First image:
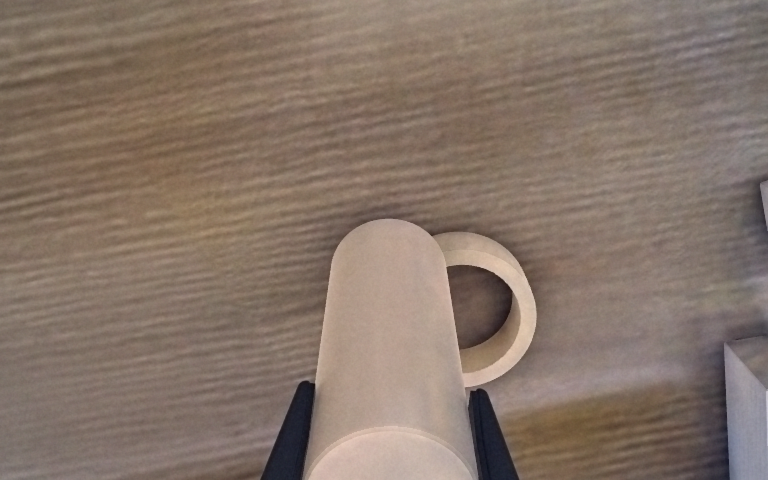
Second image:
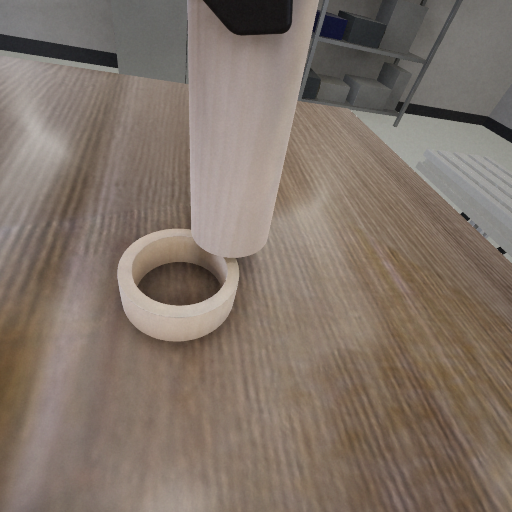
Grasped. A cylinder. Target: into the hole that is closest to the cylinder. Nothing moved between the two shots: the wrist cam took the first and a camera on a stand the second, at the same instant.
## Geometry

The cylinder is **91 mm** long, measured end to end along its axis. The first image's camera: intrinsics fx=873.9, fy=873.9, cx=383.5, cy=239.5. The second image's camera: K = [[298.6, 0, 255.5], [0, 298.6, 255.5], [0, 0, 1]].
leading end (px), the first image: [388, 272]
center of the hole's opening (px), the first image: [460, 320]
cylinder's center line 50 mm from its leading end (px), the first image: [389, 372]
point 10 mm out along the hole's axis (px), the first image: [463, 336]
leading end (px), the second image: [230, 231]
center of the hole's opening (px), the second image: [181, 266]
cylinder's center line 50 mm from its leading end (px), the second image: [243, 95]
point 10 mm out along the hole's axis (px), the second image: [182, 246]
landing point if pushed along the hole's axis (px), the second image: [229, 237]
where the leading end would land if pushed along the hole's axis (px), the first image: [388, 267]
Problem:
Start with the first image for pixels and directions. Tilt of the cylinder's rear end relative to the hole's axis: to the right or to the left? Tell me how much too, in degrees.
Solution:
left, 1 degree
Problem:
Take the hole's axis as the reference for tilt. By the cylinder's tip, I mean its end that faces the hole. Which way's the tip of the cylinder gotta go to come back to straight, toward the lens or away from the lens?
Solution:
Away
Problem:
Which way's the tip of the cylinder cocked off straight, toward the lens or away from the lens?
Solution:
Toward
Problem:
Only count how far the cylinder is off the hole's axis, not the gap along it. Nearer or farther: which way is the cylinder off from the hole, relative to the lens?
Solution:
Nearer
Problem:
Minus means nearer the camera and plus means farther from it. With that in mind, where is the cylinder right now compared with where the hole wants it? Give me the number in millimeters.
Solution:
-18 mm
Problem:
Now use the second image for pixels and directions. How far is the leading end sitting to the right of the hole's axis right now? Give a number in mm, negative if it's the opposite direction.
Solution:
16
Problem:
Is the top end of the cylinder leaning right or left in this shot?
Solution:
Left.
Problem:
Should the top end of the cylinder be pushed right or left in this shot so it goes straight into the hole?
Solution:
Right.
